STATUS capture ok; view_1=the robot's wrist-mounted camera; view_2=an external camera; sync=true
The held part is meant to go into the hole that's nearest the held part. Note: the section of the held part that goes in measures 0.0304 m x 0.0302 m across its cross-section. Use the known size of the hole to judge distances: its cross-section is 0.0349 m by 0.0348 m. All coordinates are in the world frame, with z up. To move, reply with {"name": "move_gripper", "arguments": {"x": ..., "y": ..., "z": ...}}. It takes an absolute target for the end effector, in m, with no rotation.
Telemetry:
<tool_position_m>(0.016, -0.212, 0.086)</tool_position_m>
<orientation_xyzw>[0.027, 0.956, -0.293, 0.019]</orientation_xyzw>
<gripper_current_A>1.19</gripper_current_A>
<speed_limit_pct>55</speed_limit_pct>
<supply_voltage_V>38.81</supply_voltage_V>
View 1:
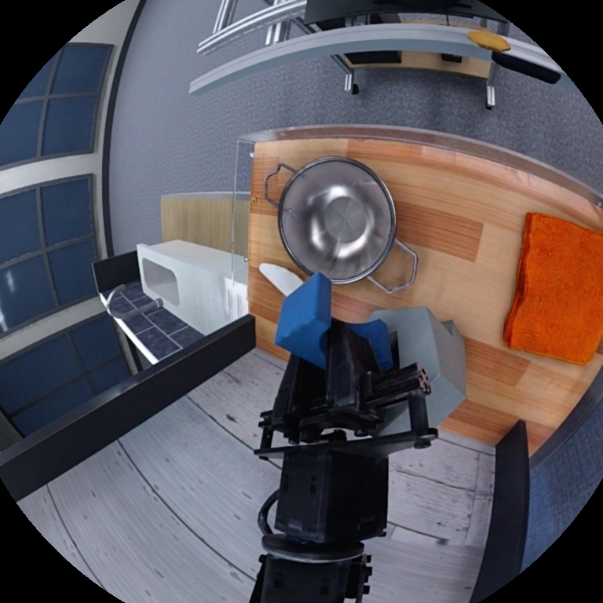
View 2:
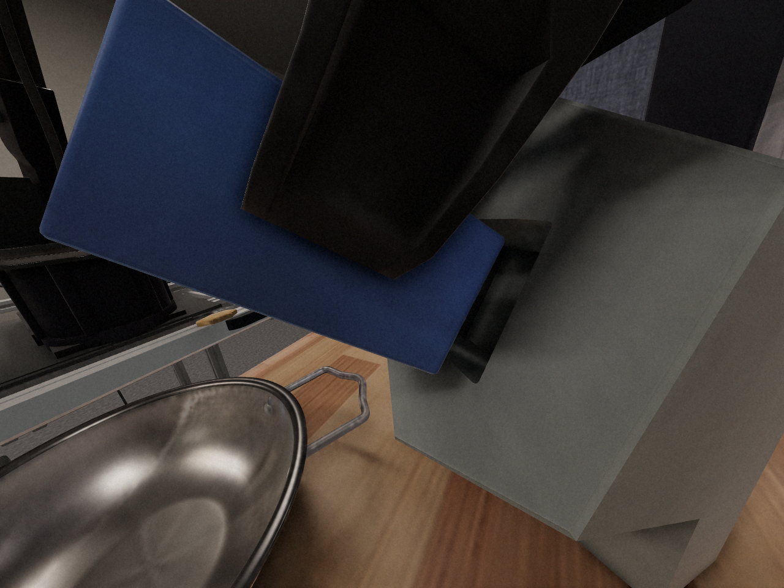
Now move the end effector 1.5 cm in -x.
{"name": "move_gripper", "arguments": {"x": 0.001, "y": -0.212, "z": 0.086}}
